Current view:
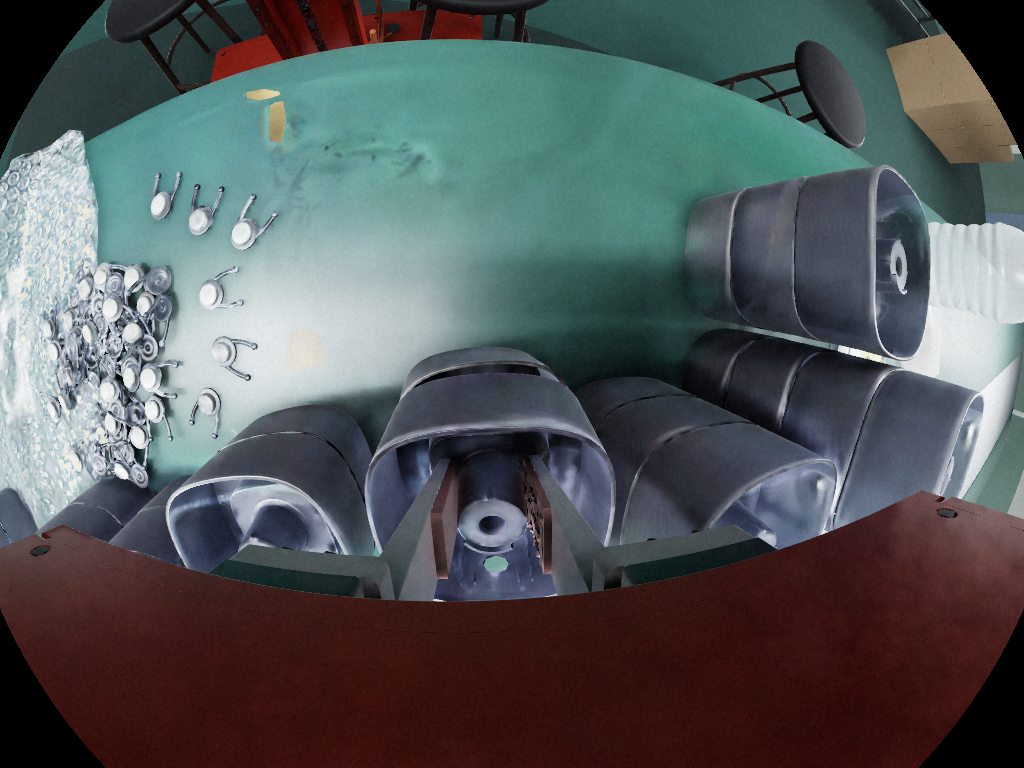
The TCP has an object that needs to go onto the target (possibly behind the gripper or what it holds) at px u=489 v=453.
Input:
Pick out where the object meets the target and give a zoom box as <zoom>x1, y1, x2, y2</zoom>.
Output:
<zoom>290, 250, 640, 600</zoom>
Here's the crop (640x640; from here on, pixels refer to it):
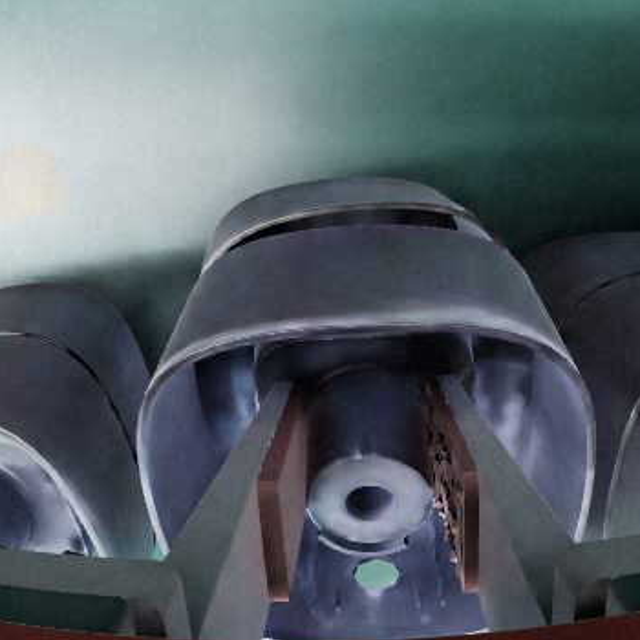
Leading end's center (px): (365, 390)
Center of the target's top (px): (365, 372)
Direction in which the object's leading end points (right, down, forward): [-0.07, -0.39, 0.92]
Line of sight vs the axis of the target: 26°
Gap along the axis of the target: 10.1 mm
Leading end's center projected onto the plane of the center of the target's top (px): (359, 372)
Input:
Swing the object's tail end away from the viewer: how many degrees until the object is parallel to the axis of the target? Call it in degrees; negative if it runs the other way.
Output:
-6
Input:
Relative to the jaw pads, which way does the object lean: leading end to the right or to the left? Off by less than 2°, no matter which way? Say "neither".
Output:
neither
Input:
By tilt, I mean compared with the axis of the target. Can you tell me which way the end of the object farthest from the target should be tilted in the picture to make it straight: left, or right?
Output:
Right
